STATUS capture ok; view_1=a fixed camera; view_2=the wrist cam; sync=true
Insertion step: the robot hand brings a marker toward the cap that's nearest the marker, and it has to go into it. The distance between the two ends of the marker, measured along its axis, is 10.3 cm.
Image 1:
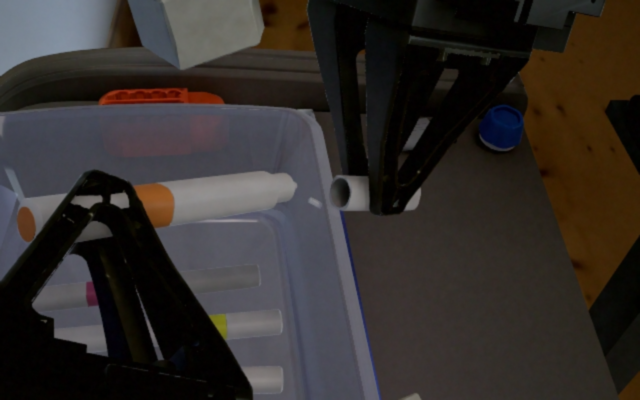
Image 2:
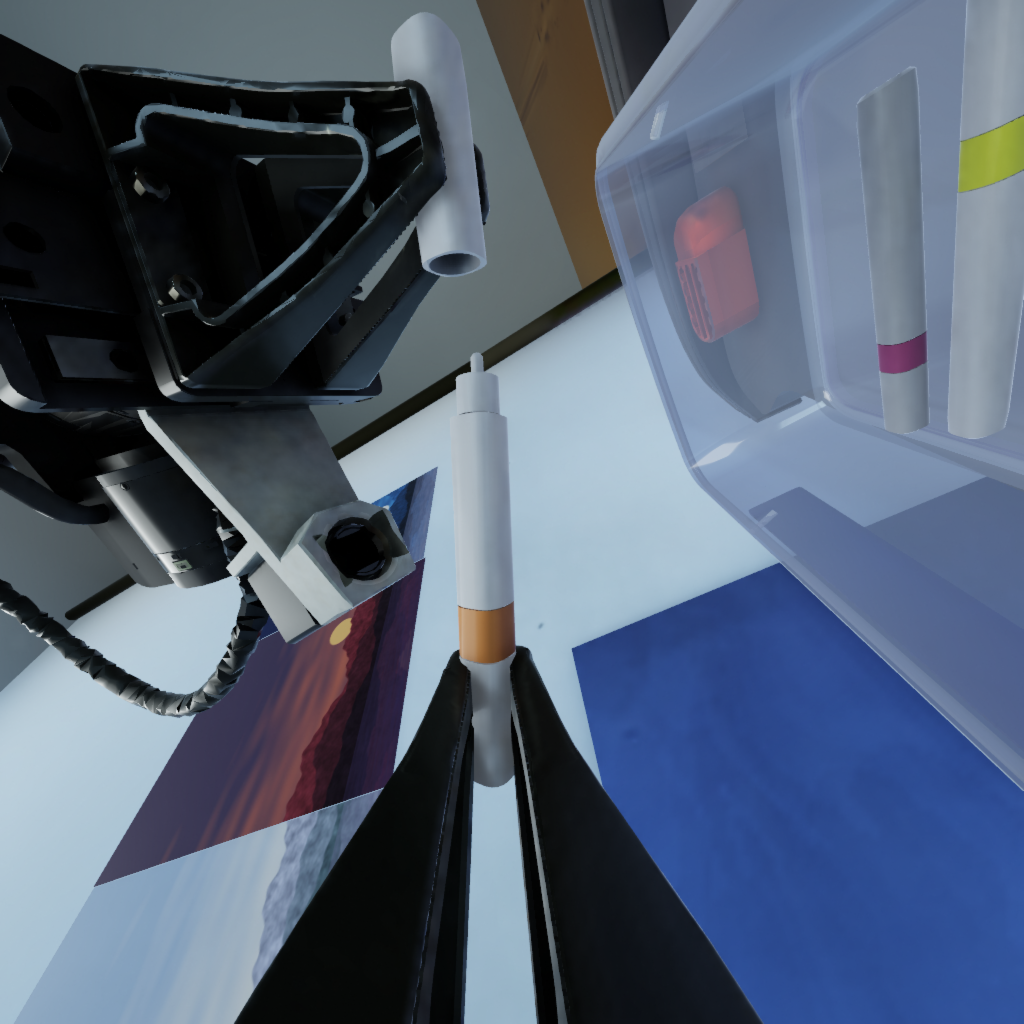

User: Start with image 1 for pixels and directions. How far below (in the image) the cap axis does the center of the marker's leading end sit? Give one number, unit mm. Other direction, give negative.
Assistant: -2.3
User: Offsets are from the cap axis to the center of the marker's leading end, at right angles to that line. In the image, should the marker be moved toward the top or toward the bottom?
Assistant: Bottom
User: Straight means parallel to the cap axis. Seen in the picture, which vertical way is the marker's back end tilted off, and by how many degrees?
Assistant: Down, 6.8°
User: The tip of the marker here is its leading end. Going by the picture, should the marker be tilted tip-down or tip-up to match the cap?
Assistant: tip-down
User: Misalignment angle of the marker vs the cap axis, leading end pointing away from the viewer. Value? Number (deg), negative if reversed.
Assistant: 11.7
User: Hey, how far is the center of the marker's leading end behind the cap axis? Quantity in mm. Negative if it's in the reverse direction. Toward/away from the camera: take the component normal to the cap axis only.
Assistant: 4.5
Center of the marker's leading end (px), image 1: (295, 185)
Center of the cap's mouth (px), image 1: (340, 192)
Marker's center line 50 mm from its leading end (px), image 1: (187, 201)
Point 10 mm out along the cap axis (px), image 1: (319, 192)
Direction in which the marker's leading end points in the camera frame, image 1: [0.65, -0.11, 0.75]
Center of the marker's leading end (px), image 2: (476, 352)
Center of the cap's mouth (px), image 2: (455, 264)
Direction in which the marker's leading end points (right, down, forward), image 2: [-0.04, -1.00, -0.03]
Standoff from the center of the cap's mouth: 17.3 mm
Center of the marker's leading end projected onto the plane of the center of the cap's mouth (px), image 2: (466, 271)
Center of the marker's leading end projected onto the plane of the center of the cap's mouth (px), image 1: (333, 186)
